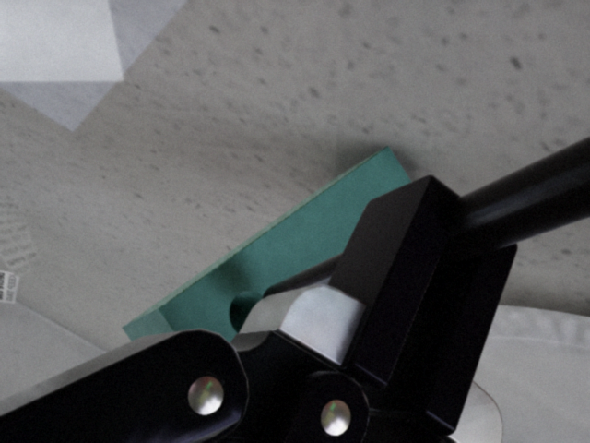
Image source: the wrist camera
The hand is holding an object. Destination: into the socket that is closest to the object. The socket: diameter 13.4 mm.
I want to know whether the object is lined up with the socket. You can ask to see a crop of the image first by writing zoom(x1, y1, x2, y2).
zoom(180, 240, 300, 360)
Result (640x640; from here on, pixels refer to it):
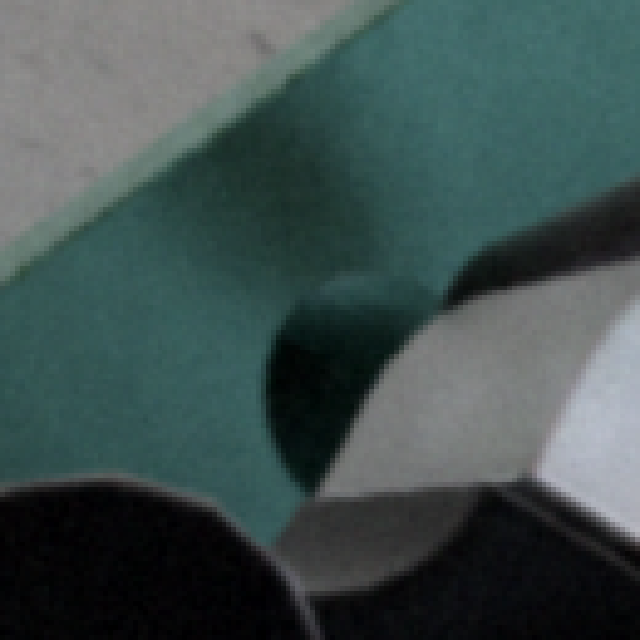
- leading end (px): (517, 348)
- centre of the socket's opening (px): (380, 398)
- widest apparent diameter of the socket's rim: 256 px
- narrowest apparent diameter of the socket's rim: 224 px
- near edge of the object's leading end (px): (431, 378)
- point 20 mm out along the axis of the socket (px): (568, 331)
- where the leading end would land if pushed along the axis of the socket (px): (416, 384)
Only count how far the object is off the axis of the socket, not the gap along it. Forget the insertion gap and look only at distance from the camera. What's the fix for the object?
Move it toward the camera.
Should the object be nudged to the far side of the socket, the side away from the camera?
No
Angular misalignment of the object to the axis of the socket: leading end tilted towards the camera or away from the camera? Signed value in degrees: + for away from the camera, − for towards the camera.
1
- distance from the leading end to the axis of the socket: 2 mm
